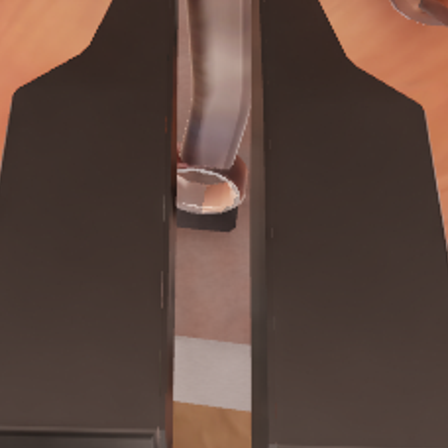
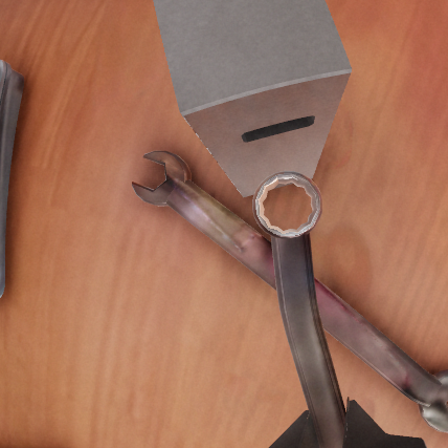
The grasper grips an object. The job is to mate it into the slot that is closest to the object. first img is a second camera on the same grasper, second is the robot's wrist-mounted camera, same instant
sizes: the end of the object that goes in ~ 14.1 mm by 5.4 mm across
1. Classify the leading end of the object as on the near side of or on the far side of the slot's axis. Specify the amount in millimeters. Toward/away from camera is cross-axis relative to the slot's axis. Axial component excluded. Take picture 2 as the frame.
4.5 mm to the near side
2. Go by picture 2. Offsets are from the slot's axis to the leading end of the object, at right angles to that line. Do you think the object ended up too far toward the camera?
Yes
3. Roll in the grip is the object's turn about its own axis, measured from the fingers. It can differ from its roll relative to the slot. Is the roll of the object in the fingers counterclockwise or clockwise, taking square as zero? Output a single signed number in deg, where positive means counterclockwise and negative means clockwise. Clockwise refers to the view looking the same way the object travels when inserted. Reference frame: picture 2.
-7
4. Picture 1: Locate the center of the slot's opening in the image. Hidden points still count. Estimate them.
(190, 208)
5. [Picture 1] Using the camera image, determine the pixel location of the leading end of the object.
(201, 202)
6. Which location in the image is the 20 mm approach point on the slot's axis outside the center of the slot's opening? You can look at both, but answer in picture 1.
(185, 146)
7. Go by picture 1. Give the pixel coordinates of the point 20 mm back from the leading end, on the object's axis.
(197, 132)
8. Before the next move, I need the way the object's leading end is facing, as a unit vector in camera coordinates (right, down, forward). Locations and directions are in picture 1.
[0.03, 0.62, 0.78]
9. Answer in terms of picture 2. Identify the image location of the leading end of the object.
(278, 173)
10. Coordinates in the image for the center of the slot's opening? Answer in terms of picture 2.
(278, 128)
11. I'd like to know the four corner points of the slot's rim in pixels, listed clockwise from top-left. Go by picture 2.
(240, 133), (315, 114), (313, 125), (244, 143)
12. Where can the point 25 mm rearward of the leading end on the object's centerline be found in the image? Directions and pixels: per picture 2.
(310, 289)
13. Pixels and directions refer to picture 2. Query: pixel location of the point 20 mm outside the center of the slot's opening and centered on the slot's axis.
(303, 213)
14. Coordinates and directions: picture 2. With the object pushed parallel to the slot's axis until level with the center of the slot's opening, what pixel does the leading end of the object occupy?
(264, 126)
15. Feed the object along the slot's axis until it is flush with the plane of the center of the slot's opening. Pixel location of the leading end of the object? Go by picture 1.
(203, 233)
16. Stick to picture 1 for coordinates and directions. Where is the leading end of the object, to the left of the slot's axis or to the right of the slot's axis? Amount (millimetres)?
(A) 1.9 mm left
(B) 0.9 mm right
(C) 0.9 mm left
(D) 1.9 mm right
D
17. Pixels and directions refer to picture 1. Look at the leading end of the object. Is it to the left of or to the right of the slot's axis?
right
